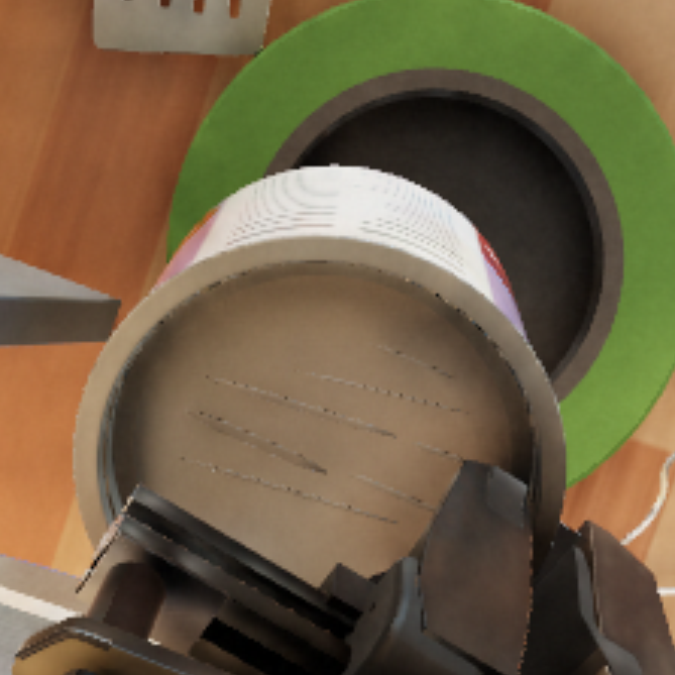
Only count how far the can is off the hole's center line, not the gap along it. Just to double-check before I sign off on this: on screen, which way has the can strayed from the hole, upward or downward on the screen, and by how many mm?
Downward, 16 mm

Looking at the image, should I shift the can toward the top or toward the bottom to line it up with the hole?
Shift it toward the top of the image.

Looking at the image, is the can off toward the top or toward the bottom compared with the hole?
It's off toward the bottom of the image.

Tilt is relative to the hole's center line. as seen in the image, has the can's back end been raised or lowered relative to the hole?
it's been lowered.

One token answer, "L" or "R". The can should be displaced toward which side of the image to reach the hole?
R

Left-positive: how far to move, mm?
-19 mm

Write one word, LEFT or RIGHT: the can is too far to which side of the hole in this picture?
LEFT
